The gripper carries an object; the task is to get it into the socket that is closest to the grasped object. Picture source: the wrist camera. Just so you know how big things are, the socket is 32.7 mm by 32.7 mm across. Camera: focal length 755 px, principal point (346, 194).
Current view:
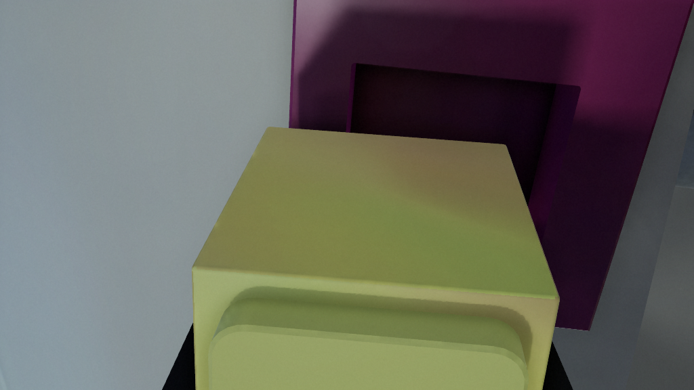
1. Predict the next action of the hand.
Swing the object's rear end 7.3 deg away from the camera, pivoting on its leading end. Move the object 10 mm right and 3 mm towards the camera. Then push it straight in.

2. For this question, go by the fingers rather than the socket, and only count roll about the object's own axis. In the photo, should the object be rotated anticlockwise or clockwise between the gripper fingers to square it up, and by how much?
It should be rotated 7.6° anticlockwise between the fingers.

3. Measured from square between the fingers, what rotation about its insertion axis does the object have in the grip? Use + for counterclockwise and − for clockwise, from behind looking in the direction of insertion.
-7.6°

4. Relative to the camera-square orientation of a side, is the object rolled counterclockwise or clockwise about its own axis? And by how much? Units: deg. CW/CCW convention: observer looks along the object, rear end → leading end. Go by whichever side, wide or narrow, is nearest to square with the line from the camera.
counterclockwise, 0.1 deg
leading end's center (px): (377, 241)
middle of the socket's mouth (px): (449, 174)
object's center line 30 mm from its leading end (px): (366, 373)
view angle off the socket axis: 29.2 deg
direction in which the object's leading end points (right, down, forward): [0.07, -0.40, 0.91]
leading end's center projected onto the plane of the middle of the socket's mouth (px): (382, 188)
